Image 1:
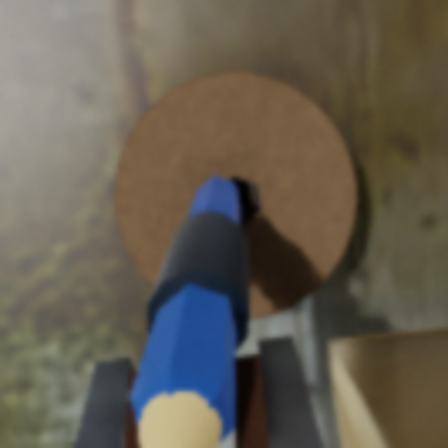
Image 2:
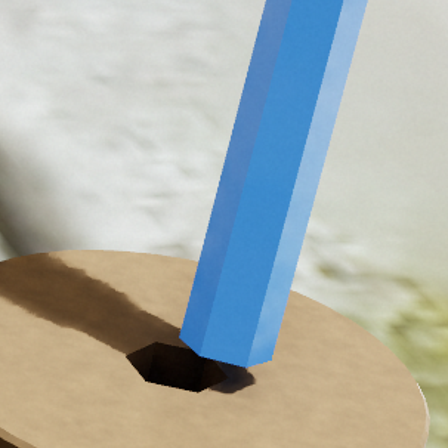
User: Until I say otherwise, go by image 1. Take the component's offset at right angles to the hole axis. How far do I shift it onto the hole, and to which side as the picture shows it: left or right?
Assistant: 4.2 mm to the right
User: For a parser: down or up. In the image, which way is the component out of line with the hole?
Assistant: up
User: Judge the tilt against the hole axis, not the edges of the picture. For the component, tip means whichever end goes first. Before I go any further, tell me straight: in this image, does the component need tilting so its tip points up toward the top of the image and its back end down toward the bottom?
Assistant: No
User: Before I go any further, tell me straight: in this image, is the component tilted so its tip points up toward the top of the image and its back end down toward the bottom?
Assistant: Yes
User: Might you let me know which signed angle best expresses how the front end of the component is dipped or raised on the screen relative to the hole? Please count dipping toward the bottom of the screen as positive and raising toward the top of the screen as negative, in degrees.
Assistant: -7°
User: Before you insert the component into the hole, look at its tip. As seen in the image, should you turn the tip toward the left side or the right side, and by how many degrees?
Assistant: The left side, 5 degrees
